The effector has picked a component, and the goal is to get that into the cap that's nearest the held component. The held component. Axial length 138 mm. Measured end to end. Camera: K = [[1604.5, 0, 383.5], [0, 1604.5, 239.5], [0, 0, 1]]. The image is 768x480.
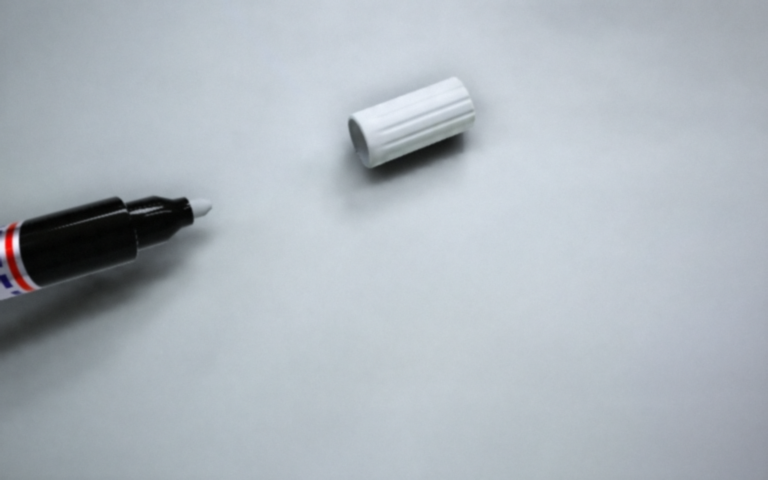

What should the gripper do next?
Swing the component's tail end 5° toward the bottom of the picture and 10° further from the camera, pivoting on its leading end. Shift the component 2.7 mm further from the camera. Then push it straight in.

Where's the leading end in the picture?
(212, 204)

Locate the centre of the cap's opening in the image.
(359, 141)

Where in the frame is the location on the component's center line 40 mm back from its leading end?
(43, 251)

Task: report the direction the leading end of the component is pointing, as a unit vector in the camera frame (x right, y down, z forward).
[0.87, -0.27, 0.41]

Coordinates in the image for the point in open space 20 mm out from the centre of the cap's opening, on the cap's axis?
(281, 171)

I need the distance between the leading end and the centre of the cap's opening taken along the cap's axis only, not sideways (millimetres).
38.2 mm

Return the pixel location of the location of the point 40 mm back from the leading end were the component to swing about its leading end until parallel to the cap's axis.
(44, 268)

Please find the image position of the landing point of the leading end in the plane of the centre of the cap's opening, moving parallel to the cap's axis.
(364, 146)
